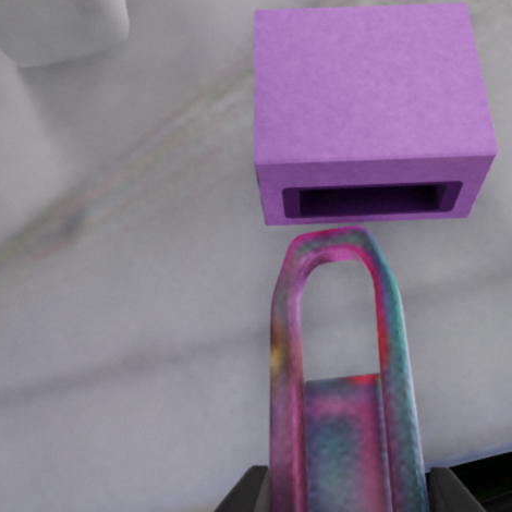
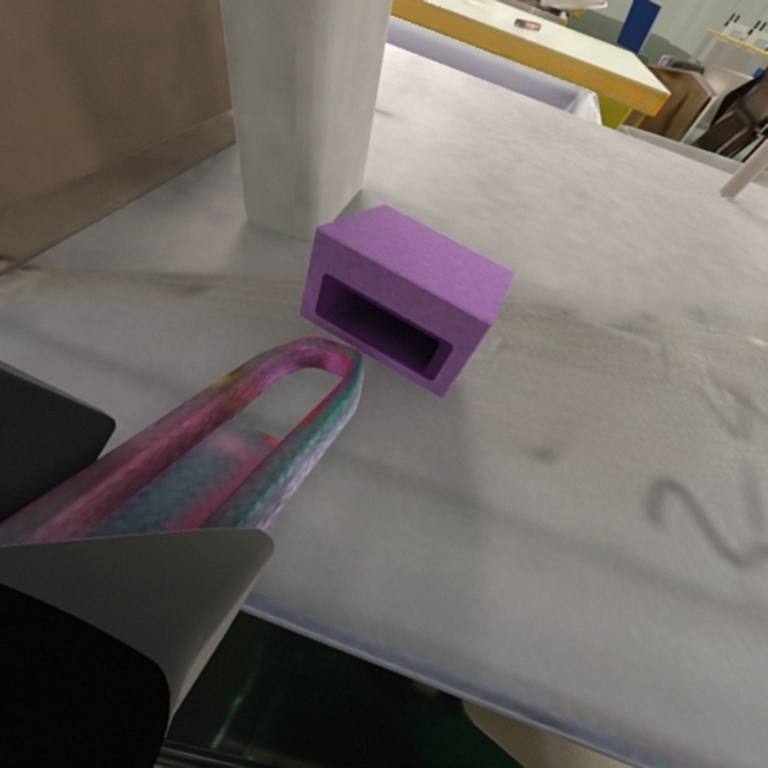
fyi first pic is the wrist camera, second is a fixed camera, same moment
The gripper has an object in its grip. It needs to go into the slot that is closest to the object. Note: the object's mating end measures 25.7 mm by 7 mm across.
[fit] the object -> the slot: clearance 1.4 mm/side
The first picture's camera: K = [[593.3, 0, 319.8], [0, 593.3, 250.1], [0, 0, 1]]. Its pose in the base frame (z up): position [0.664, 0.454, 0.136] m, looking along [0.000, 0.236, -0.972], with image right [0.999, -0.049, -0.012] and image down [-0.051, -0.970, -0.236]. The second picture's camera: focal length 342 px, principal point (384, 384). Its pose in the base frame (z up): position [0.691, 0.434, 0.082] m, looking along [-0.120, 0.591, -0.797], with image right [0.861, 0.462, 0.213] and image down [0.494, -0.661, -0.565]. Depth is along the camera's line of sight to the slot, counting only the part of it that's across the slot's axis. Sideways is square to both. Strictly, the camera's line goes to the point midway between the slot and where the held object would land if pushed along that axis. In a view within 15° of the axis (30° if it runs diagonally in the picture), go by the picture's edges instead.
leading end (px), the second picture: (338, 352)
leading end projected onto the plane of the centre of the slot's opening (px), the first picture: (331, 230)

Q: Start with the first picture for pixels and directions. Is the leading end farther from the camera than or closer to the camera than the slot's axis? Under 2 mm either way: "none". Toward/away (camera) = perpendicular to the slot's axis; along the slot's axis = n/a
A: farther

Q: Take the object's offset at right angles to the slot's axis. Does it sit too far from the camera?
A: Yes.
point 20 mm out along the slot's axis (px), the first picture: (379, 295)
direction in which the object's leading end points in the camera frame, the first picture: [-0.05, -0.90, 0.43]
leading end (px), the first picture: (331, 235)
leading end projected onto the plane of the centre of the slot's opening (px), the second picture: (340, 350)

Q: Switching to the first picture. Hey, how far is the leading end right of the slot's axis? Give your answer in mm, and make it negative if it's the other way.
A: -8.5

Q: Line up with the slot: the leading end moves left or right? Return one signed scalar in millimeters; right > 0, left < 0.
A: 8.5

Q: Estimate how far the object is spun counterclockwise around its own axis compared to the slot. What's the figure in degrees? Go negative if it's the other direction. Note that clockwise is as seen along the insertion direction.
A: 15
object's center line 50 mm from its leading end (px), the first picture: (347, 485)
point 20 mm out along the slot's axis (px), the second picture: (336, 370)

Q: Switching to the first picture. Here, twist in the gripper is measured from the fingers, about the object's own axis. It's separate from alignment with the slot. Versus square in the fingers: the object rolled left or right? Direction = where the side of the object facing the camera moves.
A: left
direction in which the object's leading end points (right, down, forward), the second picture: [0.41, -0.53, 0.75]
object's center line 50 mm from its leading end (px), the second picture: (170, 505)
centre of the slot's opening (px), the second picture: (379, 328)
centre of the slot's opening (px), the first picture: (370, 200)

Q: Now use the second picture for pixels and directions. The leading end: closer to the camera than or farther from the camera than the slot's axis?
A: farther

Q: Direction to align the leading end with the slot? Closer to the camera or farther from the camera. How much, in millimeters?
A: closer, 14.1 mm
